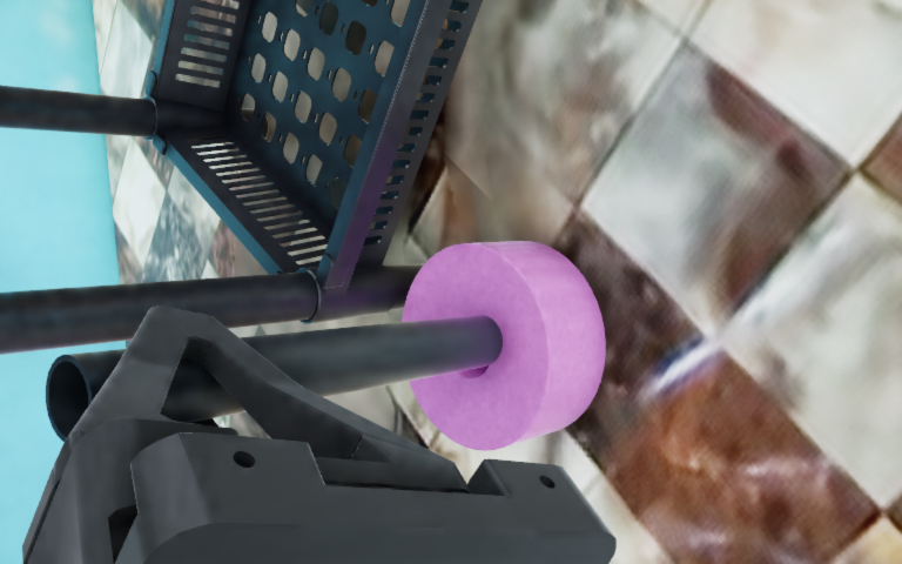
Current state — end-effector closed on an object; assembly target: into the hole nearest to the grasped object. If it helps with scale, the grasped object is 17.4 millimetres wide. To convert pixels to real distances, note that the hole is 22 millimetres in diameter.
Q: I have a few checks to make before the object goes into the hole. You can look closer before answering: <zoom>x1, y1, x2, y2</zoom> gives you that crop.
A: <zoom>330, 190, 590, 450</zoom>
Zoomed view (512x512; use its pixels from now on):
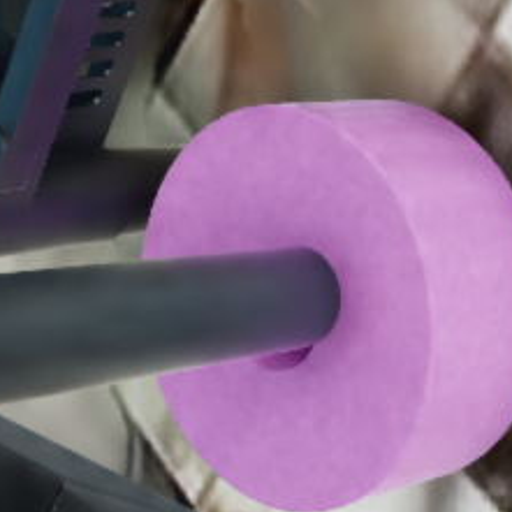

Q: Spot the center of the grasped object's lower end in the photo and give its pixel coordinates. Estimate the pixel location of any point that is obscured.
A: [297, 296]

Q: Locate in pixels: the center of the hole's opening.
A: [272, 309]

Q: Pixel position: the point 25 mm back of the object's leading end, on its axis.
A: [208, 308]

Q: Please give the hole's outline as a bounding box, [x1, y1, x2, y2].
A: [229, 247, 319, 371]

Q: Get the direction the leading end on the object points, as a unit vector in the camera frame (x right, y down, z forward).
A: [0.60, -0.02, 0.80]

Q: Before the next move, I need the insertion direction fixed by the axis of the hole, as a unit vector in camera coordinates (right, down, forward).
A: [0.71, -0.06, 0.70]

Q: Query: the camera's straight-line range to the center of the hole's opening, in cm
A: 28.1 cm

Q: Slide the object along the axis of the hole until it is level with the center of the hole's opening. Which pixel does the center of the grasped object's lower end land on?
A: [313, 293]

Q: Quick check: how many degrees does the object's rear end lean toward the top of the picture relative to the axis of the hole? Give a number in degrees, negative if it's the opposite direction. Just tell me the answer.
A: 1

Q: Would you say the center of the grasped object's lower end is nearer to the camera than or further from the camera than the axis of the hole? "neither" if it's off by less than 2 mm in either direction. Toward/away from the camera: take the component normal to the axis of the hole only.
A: Nearer

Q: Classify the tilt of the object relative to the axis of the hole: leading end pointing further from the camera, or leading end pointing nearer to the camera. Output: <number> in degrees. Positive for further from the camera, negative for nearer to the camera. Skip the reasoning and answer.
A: 9

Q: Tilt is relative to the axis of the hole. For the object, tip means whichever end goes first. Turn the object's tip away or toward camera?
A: toward

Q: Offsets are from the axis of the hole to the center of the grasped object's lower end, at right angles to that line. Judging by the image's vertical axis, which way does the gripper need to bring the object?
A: Down

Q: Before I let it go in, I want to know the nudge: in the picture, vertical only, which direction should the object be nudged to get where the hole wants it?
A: Down
